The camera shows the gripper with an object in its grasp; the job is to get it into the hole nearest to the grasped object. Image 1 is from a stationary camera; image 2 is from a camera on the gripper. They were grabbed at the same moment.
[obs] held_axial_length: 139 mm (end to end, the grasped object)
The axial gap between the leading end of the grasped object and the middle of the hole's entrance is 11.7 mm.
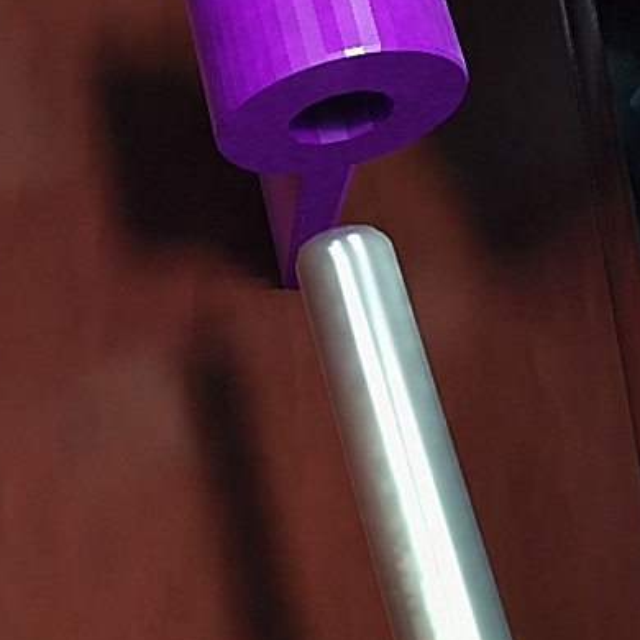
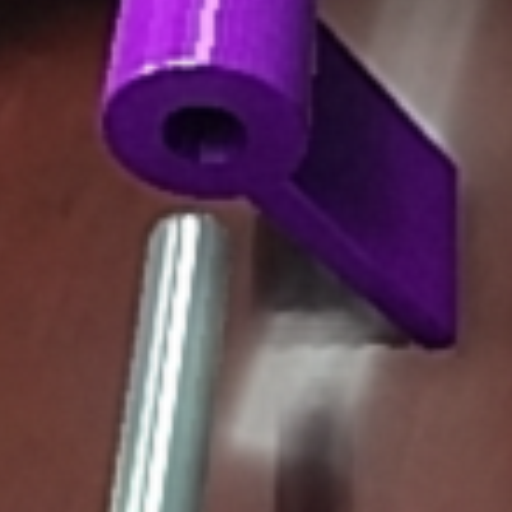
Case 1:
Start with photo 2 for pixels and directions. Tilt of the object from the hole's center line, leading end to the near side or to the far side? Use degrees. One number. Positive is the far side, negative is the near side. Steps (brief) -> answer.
If it were straight, the object would be seen about 53° from end-on
It's seen about 51° from end-on
Its tail end leans 53 - 51 = 2° to the near side, so its leading end points to the far side
Final answer: 2
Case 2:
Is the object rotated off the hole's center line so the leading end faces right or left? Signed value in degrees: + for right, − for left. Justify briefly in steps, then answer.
Leading end at (192, 228)
30 mm back along its center line: (166, 435)
If it were straight, that would be at (165, 439)
The difference has a component of 1.3 px right
At about 8.94 px/mm, that's 1.3 / 8.94 = 0.1 mm
Its tail end leans asin(0.1 / 30) = 0° that way
Final answer: 0
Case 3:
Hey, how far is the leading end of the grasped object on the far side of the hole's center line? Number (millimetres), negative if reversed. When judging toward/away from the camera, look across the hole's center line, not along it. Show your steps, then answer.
Photo 2: leading end at (192, 228), hole at (204, 135)
Photo 1: leading end at (336, 235), hole at (340, 118)
Let g be the gap along the axis, d the offset away from photo 2's camera, and s the offset to the right in photo 2
s ≈ 0.0 mm
In photo 2 it looks 11.5 mm out along the axis: 0.76 g + 0.65 d = 11.5
In photo 1 it looks -3.3 mm across the axis (right is positive): -0.82 d + 0.57 s = -3.3
Solving: g = 11.7 mm, d = 4.0 mm
Final answer: 4.0
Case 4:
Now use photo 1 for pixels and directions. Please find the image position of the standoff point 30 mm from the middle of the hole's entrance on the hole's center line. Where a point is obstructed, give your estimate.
(412, 395)
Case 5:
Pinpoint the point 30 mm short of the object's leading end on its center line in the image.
(418, 525)
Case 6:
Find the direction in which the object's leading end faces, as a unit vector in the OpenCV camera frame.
[-0.16, -0.91, 0.38]
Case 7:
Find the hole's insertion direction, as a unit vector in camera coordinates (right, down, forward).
[-0.14, -0.92, 0.36]
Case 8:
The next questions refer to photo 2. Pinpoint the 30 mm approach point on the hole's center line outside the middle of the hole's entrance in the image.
(178, 334)
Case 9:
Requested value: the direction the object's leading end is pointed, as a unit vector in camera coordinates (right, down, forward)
[0.12, -0.78, 0.62]
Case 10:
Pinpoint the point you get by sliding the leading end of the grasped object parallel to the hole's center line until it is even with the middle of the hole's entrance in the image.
(201, 155)
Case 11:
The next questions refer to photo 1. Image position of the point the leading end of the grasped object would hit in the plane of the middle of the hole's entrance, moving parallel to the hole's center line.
(311, 135)
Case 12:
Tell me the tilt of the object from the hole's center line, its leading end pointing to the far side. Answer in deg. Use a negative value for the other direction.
1
